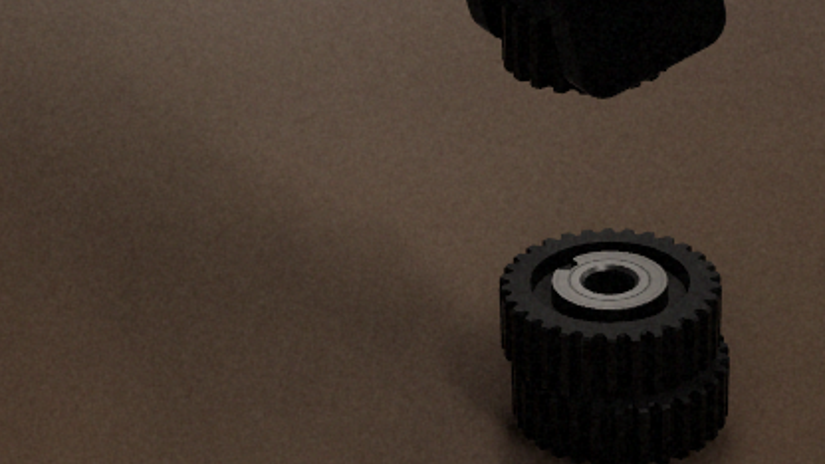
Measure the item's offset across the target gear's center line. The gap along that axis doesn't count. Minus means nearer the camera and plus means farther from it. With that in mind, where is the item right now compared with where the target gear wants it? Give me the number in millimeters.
-10.7 mm
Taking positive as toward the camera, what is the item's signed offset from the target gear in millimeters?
+10.7 mm
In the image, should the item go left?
No
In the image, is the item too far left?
Yes
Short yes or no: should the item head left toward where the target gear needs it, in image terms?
No
